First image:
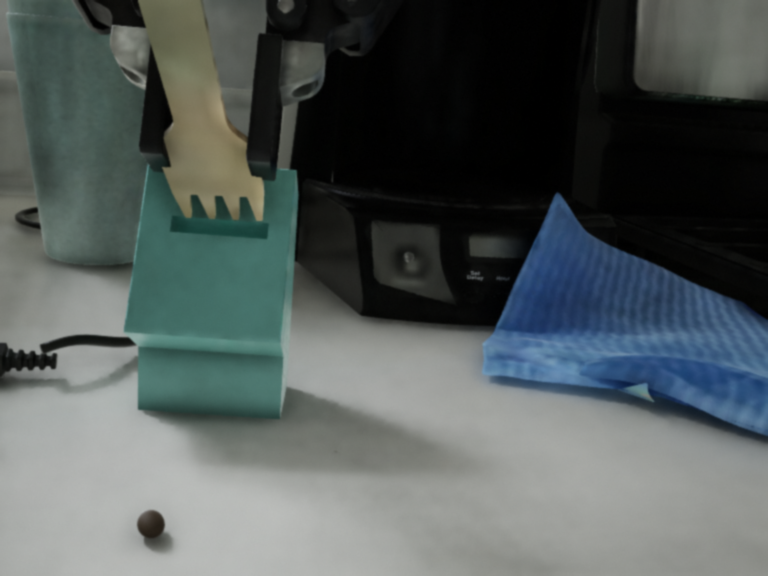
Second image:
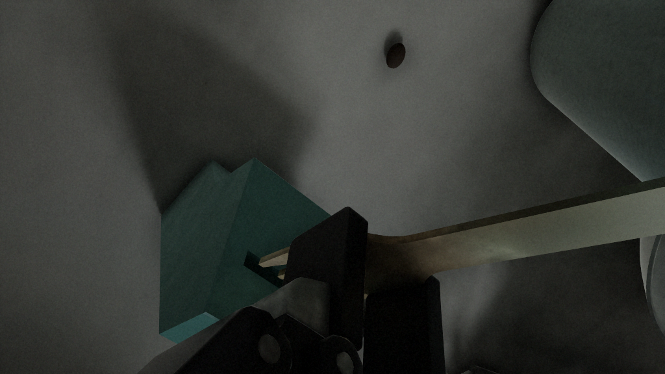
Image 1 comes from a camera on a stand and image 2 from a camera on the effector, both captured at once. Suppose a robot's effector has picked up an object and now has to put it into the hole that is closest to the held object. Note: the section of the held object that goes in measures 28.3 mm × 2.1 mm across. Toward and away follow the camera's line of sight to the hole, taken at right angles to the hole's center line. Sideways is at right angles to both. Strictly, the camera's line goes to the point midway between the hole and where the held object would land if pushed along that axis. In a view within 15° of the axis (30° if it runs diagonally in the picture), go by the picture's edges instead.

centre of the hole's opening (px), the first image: (219, 227)
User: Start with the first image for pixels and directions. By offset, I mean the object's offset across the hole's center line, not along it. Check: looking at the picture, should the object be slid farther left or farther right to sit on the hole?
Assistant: Farther left
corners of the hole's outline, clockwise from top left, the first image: (171, 215), (268, 223), (267, 239), (169, 231)
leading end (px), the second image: (289, 280)
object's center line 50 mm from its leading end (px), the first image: (200, 120)
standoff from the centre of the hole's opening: 5.0 mm
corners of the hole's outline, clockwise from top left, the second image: (247, 250), (322, 299), (319, 314), (243, 265)
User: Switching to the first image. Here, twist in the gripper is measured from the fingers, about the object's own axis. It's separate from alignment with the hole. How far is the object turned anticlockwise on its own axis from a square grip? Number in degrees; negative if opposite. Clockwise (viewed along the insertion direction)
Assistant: 1
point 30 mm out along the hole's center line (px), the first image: (207, 193)
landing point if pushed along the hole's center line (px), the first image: (226, 221)
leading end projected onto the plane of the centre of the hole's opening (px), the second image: (278, 285)
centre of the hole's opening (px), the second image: (284, 283)
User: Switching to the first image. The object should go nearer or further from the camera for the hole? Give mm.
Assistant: Nearer, 1.2 mm.
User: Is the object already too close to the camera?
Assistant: No
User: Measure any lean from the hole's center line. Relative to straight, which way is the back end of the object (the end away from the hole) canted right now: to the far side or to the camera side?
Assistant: Far side
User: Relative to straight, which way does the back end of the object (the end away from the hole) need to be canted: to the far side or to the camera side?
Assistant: Camera side
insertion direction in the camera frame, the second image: [-0.70, 0.40, 0.59]
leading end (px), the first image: (224, 216)
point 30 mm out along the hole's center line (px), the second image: (354, 250)
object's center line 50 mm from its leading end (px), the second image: (419, 254)
